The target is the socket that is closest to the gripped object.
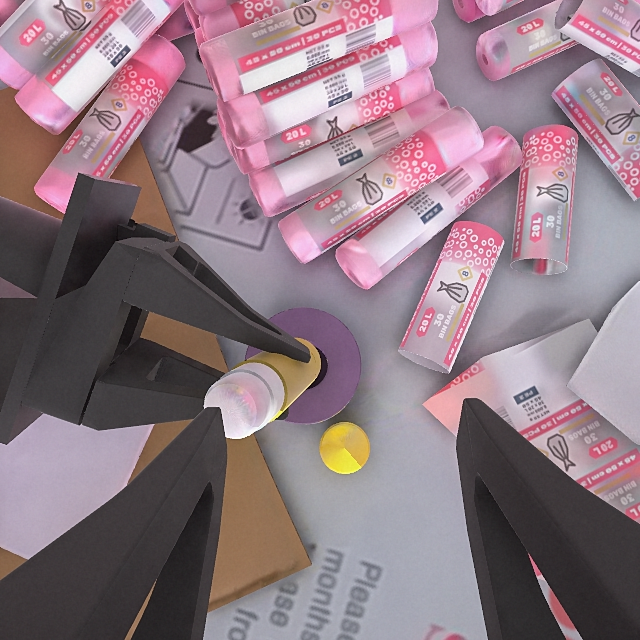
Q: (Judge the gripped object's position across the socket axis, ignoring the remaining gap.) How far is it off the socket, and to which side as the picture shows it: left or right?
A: 1.9 mm to the left

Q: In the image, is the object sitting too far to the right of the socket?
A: No

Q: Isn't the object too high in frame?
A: No

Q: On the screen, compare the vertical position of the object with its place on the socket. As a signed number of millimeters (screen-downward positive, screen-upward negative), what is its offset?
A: +0.9 mm

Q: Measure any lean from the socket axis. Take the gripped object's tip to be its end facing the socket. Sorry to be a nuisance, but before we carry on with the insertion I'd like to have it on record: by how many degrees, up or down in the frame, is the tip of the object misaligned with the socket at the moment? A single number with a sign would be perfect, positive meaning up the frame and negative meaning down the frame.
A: +16°

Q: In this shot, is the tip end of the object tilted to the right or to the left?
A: It's tilted to the right.

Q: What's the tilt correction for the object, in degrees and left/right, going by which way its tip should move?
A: 9° left

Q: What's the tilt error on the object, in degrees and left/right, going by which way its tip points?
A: 9° right
